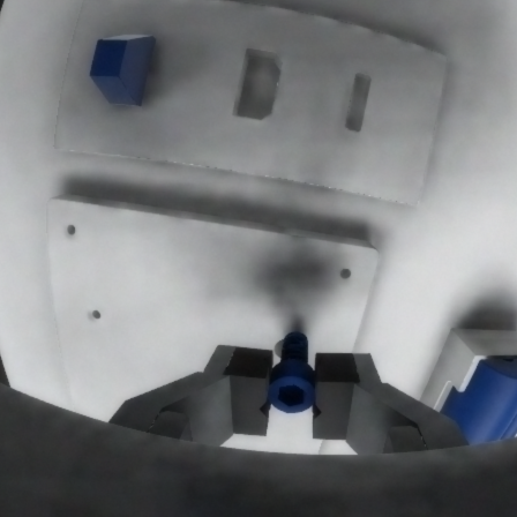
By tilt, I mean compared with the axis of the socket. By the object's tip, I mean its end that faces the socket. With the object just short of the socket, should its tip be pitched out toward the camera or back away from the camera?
Out toward the camera
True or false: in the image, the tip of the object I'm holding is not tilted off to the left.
True
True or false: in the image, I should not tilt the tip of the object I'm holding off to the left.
False
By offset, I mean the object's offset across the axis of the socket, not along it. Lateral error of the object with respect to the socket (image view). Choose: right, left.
Right
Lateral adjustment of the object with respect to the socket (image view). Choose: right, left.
Left
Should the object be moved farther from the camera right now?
Yes
